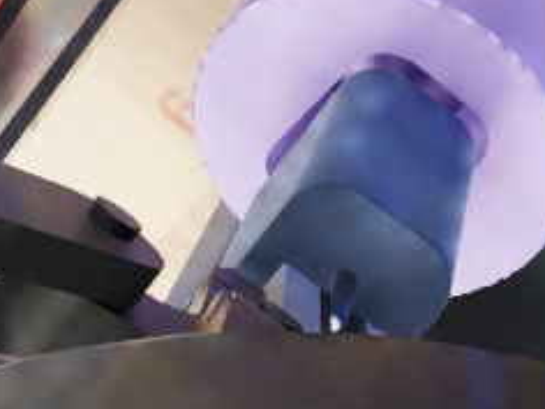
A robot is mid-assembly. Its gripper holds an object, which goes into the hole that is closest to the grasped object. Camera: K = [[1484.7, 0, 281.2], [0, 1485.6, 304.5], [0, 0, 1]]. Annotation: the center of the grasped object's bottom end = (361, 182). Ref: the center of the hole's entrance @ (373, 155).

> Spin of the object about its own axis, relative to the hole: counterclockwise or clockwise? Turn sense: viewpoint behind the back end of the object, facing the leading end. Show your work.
Across its leading end, its midline runs from (299, 136) to (422, 226)
Matched to the hole, that would run from (302, 132) to (418, 230)
So it's rolled about 4° counterclockwise
Final answer: Counterclockwise

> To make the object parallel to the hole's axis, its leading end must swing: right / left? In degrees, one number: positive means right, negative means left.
2

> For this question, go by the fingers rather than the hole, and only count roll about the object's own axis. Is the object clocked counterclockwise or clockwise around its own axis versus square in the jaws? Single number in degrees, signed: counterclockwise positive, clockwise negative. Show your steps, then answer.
Across its leading end, its midline runs from (299, 136) to (422, 226)
Square in the fingers, that would run from (299, 136) to (421, 227)
So it's rolled about 0°
Final answer: 0

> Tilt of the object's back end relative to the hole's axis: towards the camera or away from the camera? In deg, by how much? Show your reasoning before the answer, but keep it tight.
If it were straight, the object would be seen about 42° from end-on
It's seen about 23° from end-on
Its back end leans 42 - 23 = 19° towards the camera, so its leading end points away from the camera
Final answer: Towards, 19 degrees

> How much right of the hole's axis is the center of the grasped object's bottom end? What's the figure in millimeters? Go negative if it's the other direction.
0.0
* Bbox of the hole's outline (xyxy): [267, 54, 488, 245]
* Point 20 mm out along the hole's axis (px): (336, 234)
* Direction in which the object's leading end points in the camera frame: [0.18, -0.45, 0.88]
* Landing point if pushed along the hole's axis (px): (374, 153)
